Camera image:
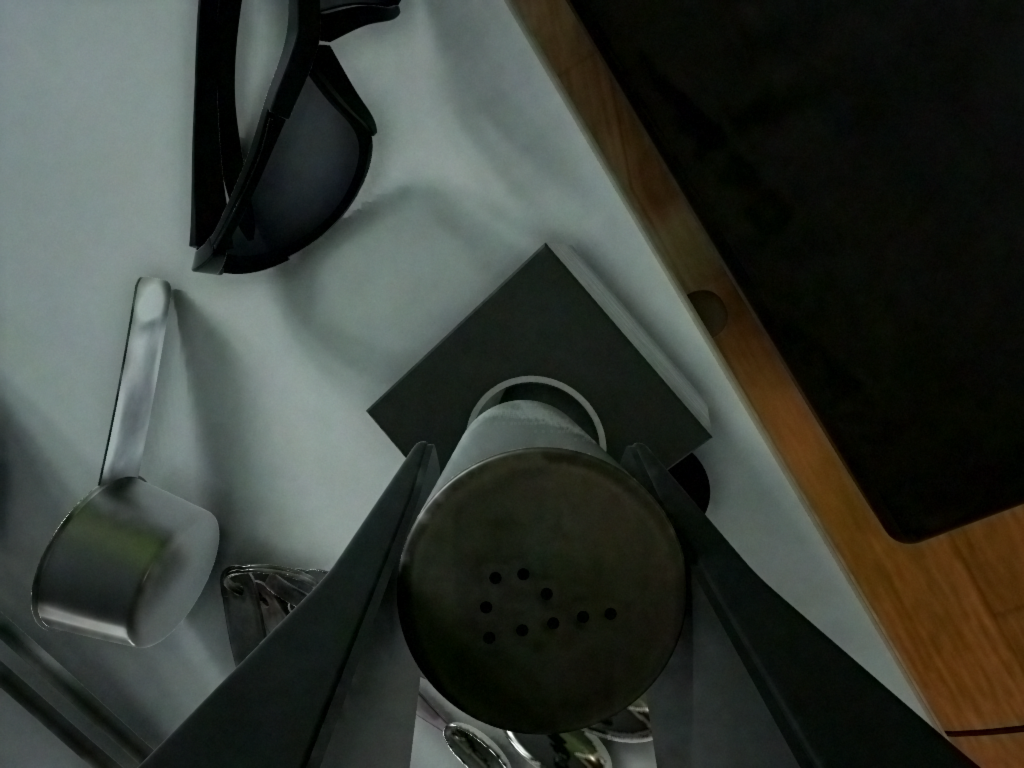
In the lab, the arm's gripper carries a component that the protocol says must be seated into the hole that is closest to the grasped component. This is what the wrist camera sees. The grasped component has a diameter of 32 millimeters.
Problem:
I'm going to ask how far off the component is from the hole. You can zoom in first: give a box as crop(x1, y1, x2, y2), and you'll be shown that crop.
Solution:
crop(110, 140, 710, 740)
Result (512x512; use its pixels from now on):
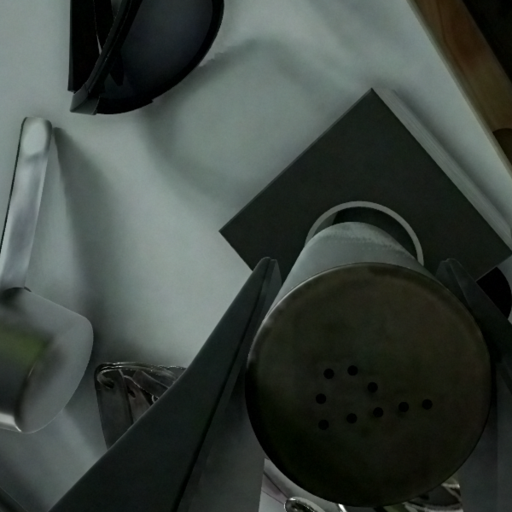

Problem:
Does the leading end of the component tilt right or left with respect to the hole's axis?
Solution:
Left

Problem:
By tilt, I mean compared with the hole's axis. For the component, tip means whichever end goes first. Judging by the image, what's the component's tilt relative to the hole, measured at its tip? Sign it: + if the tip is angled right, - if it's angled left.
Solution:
-15°

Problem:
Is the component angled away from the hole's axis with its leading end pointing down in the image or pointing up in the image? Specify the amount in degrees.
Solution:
Down, 9°

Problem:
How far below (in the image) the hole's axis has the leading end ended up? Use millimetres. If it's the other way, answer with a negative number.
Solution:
1.8

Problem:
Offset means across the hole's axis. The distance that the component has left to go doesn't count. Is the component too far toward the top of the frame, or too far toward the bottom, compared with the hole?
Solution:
Too far toward the bottom

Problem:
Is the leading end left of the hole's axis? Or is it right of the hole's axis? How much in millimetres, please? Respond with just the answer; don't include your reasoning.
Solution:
Right, 0.2 mm
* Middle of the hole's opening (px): (361, 261)
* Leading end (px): (352, 280)
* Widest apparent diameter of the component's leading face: 118 px
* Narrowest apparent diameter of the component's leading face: 117 px
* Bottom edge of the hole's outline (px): (361, 314)
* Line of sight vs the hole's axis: 21°
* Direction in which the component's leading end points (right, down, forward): [-0.01, -0.04, 1.00]
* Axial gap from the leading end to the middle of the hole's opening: 12.2 mm
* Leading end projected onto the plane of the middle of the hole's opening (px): (362, 267)
